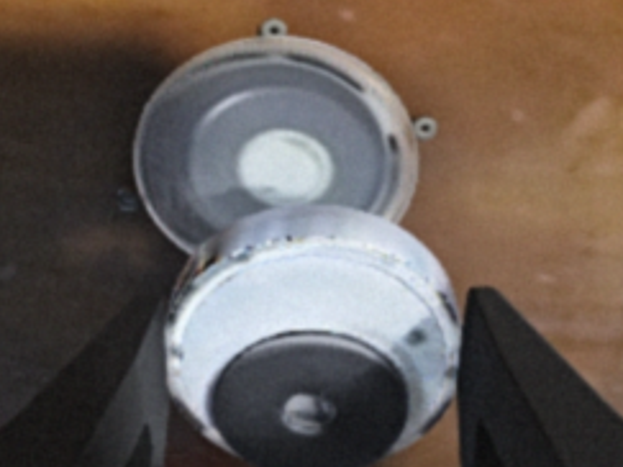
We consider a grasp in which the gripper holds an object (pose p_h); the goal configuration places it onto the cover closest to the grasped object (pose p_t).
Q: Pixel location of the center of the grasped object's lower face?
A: [313, 329]
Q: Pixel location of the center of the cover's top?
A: [282, 177]
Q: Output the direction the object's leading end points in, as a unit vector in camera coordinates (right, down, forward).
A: [0.00, -0.34, 0.94]
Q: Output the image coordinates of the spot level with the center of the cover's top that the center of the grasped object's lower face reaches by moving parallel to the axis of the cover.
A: [318, 193]
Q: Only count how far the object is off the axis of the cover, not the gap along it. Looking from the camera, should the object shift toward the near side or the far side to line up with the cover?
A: Near side
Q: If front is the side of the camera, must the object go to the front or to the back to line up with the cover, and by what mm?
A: To the front, 2.3 mm.
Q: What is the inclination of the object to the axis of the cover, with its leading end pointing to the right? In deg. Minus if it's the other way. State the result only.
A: -0.8
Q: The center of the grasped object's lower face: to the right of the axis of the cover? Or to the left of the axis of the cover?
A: right
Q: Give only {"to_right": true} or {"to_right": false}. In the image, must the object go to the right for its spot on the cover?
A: {"to_right": false}
